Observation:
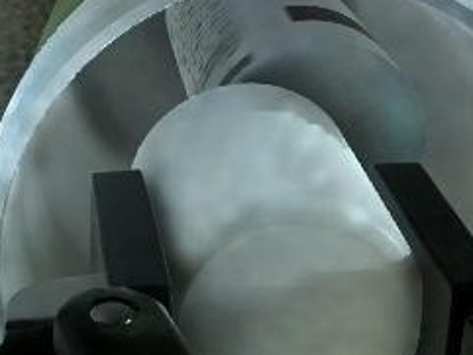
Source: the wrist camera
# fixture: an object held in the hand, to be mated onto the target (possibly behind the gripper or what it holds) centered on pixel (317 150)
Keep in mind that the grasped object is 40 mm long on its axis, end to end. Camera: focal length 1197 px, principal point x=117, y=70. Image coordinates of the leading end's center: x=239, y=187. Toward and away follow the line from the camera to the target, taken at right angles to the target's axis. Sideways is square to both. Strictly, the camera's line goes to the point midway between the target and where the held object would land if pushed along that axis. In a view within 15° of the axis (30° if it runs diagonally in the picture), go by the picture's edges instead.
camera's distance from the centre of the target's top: 18.9 cm
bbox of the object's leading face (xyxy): [127, 83, 351, 286]
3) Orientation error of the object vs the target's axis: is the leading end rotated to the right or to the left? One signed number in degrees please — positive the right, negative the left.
-1.0
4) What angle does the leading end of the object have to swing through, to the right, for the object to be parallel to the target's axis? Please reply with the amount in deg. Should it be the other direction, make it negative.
1.0
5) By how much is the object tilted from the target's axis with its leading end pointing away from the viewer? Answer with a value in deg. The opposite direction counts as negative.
-1.4
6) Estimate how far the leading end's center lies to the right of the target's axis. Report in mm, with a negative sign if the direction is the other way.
-13.2
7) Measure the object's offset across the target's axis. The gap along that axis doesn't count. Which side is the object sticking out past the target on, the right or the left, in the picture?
left
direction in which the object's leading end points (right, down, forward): [-0.06, -0.33, 0.94]
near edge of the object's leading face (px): x=197, y=90
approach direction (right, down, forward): [-0.04, -0.32, 0.95]
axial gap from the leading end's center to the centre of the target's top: 4.8 mm
